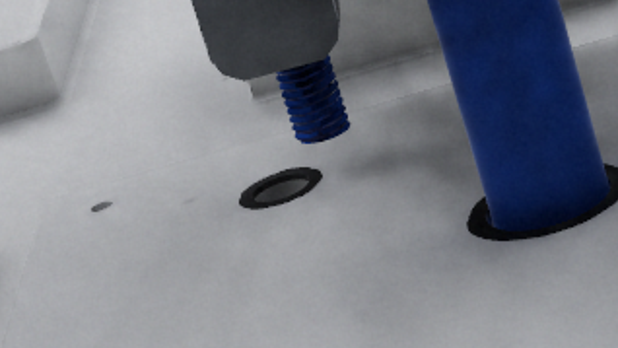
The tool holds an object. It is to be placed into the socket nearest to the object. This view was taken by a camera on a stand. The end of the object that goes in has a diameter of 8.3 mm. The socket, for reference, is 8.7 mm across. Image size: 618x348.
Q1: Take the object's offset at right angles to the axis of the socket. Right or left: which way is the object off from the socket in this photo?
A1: It's off to the right.
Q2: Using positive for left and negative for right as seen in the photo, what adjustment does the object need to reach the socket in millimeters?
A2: +8.4 mm
